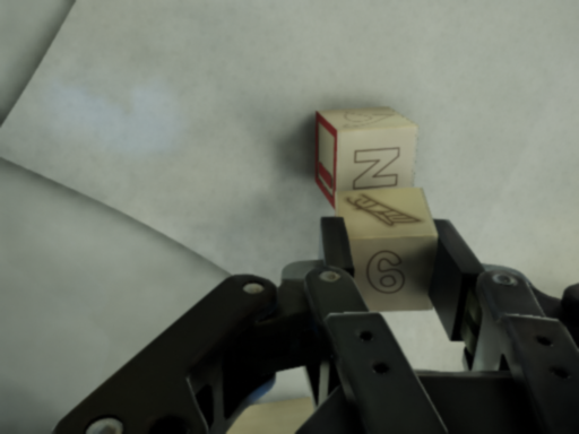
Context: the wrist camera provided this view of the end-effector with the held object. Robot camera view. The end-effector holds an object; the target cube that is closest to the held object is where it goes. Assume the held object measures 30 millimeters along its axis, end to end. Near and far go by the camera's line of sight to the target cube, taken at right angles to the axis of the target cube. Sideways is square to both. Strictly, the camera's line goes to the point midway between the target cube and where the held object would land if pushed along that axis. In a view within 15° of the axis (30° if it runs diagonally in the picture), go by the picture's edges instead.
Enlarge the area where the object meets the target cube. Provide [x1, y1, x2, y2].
[180, 50, 460, 330]
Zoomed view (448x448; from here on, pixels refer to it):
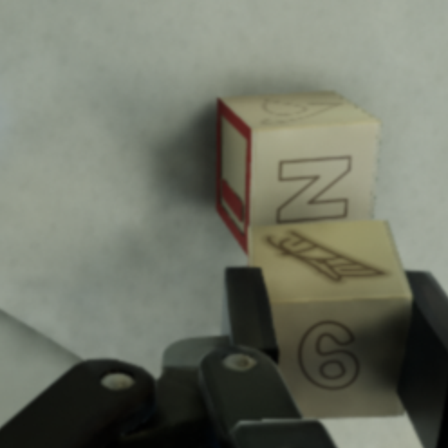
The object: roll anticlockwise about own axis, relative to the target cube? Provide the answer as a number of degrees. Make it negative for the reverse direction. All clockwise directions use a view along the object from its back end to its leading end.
5
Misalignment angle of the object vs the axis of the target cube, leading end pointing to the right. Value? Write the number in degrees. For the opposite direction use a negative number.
15
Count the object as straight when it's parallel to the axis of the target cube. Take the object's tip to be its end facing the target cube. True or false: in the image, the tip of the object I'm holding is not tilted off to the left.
True
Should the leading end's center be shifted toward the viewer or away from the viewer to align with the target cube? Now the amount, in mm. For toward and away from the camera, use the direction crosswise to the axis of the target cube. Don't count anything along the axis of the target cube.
13 mm toward
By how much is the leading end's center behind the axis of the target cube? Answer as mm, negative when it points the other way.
13
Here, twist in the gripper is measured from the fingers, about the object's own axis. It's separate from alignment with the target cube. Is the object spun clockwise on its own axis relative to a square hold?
No
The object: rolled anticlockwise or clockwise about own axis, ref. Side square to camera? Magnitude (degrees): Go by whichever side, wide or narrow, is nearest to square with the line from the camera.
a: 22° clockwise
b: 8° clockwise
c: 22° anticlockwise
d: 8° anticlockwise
b
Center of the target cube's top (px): (313, 190)
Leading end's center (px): (316, 279)
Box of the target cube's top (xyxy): [247, 120, 383, 257]
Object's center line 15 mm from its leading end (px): (322, 318)
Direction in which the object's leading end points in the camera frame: [0.05, -0.53, 0.85]
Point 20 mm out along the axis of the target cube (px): (348, 223)
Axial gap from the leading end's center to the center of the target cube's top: 8 mm
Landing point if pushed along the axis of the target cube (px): (304, 265)
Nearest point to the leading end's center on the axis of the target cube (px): (326, 201)
